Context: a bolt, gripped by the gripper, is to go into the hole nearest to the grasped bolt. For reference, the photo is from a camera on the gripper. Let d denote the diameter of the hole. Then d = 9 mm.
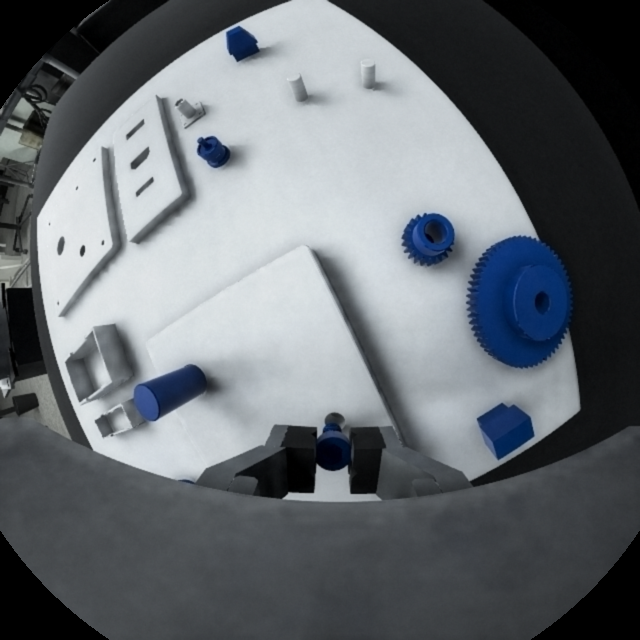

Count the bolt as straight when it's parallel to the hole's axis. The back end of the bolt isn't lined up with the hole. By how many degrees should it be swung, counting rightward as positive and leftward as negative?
-4.7°

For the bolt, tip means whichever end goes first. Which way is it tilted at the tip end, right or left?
left

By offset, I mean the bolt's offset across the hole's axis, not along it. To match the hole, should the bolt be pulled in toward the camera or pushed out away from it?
Pulled in

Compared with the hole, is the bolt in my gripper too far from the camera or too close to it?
It's too far from the camera.

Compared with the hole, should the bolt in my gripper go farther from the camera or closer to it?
It should go closer to the camera.

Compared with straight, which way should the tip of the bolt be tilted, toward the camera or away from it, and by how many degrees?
Toward the camera, 13.4°

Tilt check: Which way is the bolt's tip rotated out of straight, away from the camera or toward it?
The tip is rotated 13.4° away from the camera.
